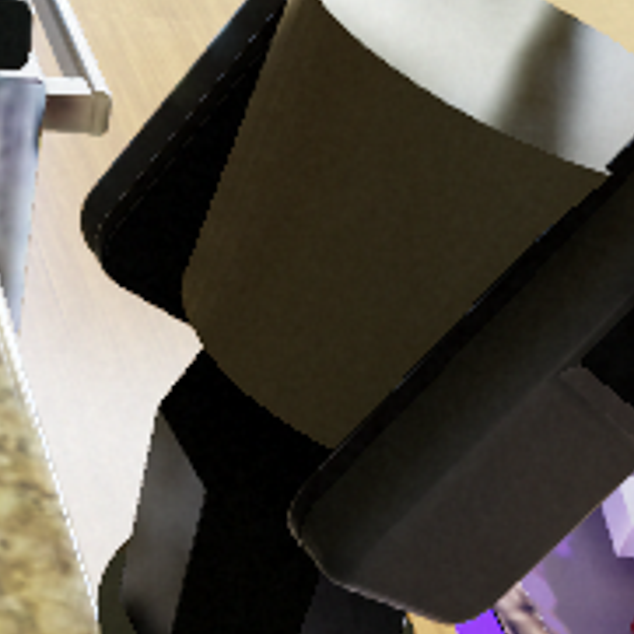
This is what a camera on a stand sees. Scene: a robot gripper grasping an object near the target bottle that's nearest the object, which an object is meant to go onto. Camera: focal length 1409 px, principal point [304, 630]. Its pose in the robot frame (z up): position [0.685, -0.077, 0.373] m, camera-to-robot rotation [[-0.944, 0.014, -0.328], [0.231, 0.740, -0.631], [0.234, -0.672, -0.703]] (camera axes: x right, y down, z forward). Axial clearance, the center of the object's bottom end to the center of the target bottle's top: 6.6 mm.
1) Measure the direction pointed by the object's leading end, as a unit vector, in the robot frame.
[0.16, 0.03, -0.99]
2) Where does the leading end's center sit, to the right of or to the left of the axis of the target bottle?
right
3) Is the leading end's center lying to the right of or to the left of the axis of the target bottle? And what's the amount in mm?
2.0 mm right
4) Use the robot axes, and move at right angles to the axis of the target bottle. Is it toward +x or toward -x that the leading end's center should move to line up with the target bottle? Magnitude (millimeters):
3.0 mm +x
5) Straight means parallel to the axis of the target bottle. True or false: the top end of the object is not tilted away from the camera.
False
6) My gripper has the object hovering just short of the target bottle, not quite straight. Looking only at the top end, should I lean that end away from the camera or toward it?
Toward the camera.
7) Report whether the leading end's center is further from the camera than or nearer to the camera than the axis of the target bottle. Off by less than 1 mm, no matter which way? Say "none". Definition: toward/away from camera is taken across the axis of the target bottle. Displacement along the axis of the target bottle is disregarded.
further
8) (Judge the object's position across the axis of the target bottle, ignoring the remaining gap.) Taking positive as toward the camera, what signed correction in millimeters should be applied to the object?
+2.8 mm
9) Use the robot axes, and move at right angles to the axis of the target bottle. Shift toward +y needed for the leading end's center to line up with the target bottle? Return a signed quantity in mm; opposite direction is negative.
1.6
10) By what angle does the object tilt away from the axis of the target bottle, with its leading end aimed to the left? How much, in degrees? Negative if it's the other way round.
7.5
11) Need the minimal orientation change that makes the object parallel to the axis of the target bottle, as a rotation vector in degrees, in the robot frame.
[-2, 9, 0]
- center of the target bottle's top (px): [319, 431]
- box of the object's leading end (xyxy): [180, 239, 548, 490]
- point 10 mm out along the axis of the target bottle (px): [351, 331]
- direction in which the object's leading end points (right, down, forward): [-0.37, 0.69, 0.63]
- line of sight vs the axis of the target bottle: 53.2 degrees
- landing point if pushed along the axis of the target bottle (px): [349, 419]
